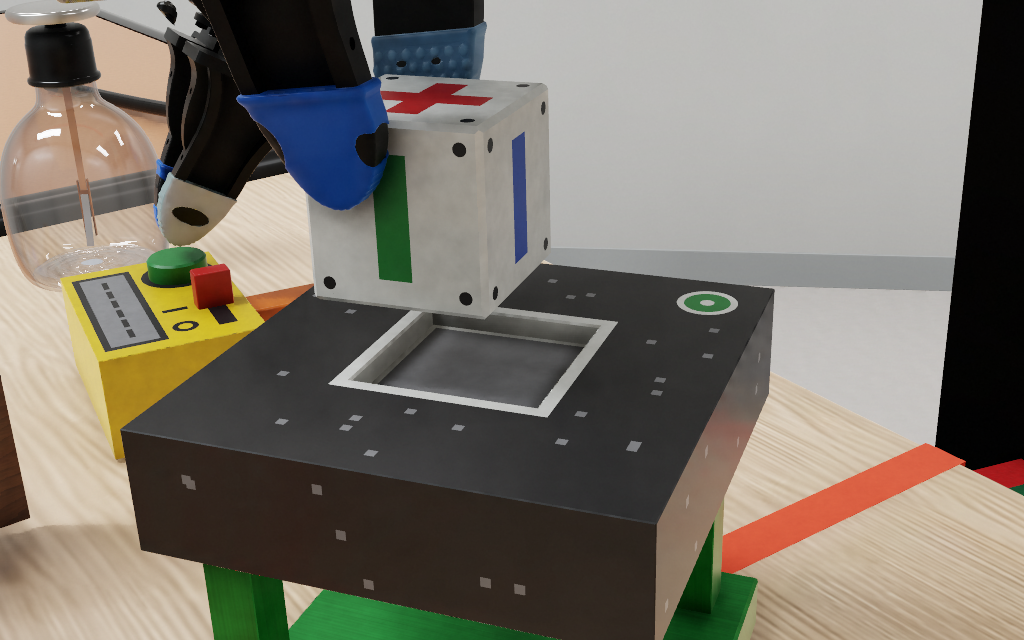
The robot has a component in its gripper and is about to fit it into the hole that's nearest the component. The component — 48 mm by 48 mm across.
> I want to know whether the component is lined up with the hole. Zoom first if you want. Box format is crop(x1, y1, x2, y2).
crop(210, 0, 710, 500)
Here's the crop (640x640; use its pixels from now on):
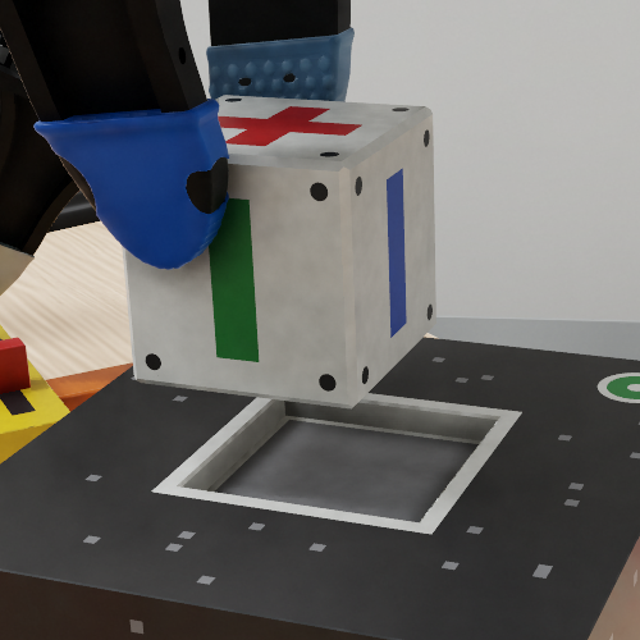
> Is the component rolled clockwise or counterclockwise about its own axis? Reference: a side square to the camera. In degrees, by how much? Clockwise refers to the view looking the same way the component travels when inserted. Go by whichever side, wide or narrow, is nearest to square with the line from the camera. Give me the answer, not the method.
clockwise, 24.9 degrees
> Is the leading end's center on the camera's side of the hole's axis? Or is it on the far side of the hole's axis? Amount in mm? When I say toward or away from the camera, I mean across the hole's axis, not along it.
far side, 11.7 mm
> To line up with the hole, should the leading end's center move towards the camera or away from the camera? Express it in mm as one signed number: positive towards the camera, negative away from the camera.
11.7
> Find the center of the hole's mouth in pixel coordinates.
x=345, y=450
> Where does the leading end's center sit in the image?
x=290, y=355
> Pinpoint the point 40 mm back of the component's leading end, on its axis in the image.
x=280, y=165
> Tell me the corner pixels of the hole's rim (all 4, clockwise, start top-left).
x=178, y=485, x=283, y=390, x=499, y=417, x=418, y=521
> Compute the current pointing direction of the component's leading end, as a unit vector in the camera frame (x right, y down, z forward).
[0.03, 0.92, 0.39]
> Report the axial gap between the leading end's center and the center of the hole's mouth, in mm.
16.7 mm
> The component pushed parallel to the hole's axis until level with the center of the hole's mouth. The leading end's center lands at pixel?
x=294, y=429
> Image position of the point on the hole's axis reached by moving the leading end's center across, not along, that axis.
x=341, y=374
